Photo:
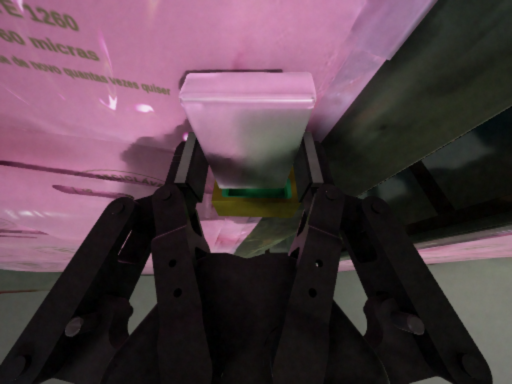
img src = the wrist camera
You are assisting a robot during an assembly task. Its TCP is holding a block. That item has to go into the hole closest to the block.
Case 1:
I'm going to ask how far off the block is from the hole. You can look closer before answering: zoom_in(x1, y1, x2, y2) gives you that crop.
zoom_in(140, 10, 330, 200)
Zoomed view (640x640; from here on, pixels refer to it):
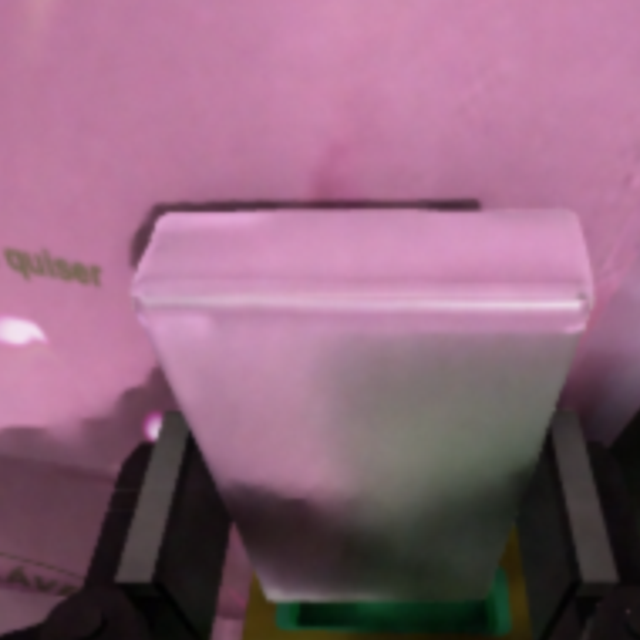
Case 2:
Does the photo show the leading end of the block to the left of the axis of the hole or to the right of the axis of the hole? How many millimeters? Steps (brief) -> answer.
Leading end at [376, 572], hole at [393, 596]
Gap along the axis ≈ 12.9 mm
Pushed straight in, it lands at [377, 598]
Its miss has a component of 16.5 px left
Scale that way ≈ 3.57 px/mm
Offset = 16.5 / 3.57 = 4.6 mm
Answer: left, 4.6 mm
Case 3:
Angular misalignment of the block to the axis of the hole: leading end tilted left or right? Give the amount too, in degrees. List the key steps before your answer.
Leading end at [376, 572]
50 mm back along its center line: [370, 429]
If it were straight, that would be at [374, 415]
The difference has a component of 3.6 px left
At about 5.67 px/mm, that's 3.6 / 5.67 = 0.6 mm
Its tail end leans asin(0.6 / 50) = 1° that way, so its leading end points right
Answer: right, 1°
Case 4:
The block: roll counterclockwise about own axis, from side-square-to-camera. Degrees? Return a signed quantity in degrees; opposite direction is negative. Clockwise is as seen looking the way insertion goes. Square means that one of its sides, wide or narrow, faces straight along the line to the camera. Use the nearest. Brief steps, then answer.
Across its leading end, its midline runs from [270, 572] to [483, 572]
Square to the camera, that would run from [269, 576] to [482, 568]
So it's rolled about 3° clockwise
Answer: -3
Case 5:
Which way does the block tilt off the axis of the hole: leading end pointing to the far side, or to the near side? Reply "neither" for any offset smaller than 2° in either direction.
far side
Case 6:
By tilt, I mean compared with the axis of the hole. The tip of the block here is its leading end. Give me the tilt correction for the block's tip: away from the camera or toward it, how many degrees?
Toward the camera, 4°
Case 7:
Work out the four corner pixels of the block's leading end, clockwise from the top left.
[273, 542], [480, 542], [486, 603], [266, 604]
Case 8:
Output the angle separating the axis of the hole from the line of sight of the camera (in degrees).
31°
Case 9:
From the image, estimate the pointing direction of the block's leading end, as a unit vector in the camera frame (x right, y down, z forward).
[0.00, 0.43, 0.90]
